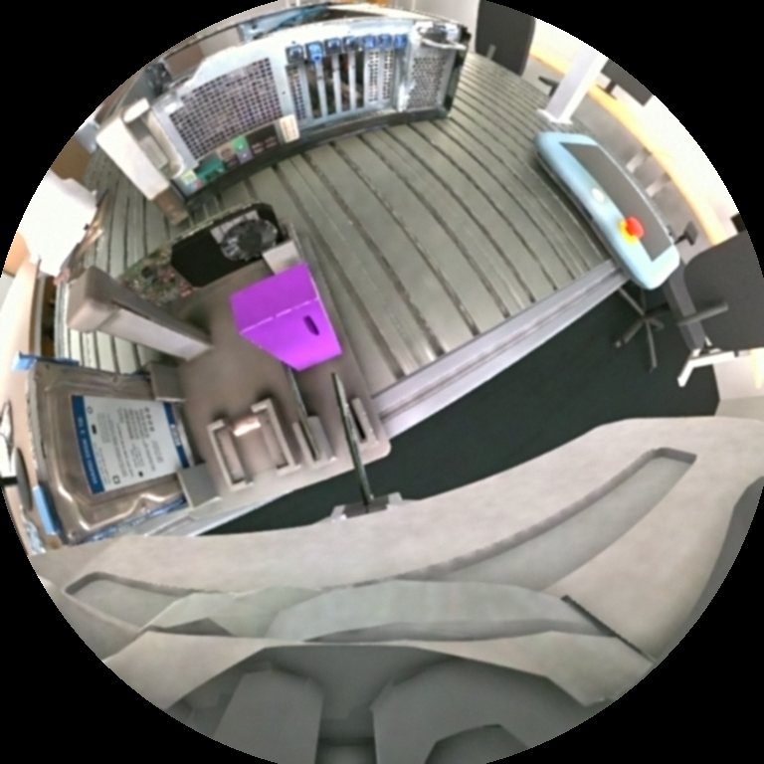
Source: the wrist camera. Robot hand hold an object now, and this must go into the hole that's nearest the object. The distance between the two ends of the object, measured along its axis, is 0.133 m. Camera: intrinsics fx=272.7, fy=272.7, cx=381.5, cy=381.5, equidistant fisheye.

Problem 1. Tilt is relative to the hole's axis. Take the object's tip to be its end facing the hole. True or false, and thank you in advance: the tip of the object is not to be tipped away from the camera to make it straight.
True
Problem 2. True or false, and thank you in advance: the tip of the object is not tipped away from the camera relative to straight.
False
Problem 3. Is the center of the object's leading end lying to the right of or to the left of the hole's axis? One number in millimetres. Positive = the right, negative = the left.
3
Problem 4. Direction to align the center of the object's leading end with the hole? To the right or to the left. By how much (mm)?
3 mm left
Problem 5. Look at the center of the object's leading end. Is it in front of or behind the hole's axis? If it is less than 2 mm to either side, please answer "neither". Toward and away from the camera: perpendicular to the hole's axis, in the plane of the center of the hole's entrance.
In front
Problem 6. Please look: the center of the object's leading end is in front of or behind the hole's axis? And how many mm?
3 mm in front
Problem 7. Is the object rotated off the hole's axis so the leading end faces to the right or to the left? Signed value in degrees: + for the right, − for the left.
8.1
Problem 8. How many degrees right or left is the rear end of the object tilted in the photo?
8.1° left.
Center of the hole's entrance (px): (311,327)
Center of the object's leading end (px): (337,378)
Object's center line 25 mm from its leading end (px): (349,428)
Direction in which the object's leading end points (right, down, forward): [-0.25, -0.96, 0.13]
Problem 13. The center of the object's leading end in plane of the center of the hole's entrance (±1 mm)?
No
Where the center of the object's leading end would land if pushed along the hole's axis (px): (316,323)
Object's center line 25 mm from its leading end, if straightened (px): (356,425)
